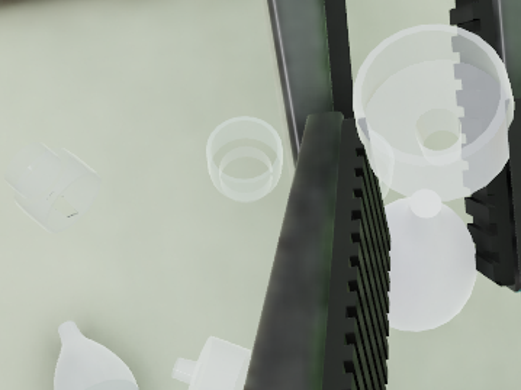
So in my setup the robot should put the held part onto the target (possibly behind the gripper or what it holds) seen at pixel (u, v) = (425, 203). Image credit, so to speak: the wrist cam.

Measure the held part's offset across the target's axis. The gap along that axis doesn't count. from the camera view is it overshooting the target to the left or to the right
to the right
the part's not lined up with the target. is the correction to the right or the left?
to the left
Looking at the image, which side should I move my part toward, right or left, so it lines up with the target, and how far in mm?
Left, 0.7 mm
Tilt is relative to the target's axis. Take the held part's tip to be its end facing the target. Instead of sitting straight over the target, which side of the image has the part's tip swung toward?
Right
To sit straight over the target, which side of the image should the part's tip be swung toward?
Left
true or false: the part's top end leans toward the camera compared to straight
true
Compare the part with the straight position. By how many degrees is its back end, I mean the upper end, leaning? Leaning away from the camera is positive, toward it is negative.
-5.6°
